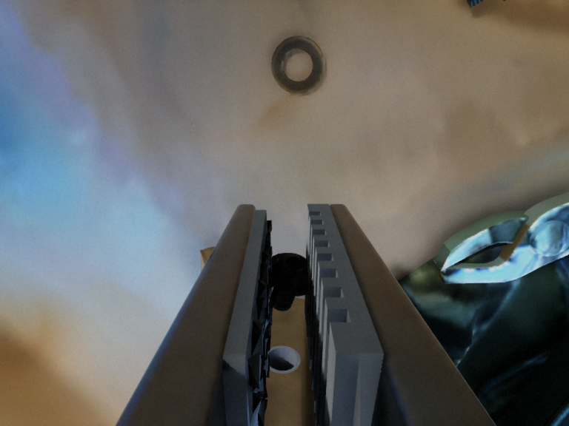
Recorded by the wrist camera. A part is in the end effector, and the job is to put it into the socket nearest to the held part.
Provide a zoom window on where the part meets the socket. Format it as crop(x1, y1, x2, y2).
crop(150, 206, 370, 426)
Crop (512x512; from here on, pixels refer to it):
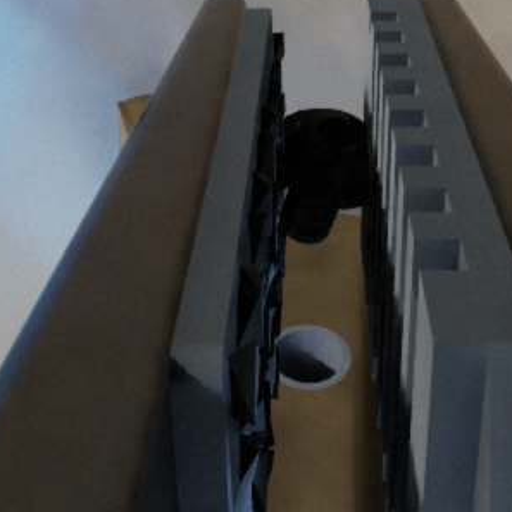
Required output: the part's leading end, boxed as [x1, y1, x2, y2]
[277, 203, 329, 247]
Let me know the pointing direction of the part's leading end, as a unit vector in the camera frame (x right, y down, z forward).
[-0.25, 0.78, 0.58]
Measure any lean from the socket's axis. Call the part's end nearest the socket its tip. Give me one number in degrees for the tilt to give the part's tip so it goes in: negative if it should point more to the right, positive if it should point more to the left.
-12°
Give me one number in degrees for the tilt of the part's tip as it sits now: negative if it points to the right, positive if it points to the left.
+12°
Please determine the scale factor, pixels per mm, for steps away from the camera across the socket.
7.7
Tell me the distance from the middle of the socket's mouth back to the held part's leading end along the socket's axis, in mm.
15.9 mm
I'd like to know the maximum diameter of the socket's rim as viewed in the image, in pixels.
71 px
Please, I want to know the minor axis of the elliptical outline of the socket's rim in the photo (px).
52 px
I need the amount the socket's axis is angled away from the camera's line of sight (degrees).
47 deg
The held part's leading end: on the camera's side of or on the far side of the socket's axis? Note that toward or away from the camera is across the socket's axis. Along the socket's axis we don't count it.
camera's side
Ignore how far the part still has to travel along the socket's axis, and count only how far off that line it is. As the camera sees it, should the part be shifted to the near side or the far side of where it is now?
the far side
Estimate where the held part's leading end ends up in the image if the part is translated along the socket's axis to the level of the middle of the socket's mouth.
(295, 369)
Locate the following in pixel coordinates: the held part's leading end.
(303, 224)
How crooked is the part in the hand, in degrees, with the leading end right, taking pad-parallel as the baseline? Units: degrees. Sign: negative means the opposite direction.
-14
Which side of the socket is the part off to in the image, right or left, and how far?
Left, 1.0 mm
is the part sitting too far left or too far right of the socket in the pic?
too far left
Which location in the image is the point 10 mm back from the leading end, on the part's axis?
(334, 146)
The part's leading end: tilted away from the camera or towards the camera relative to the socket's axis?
away
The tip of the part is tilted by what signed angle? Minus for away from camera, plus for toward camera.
-16°
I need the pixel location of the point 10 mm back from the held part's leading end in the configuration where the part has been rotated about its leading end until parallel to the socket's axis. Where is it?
(309, 121)
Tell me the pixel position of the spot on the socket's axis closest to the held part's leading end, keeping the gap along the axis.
(316, 213)
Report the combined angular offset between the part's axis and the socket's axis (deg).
20 deg
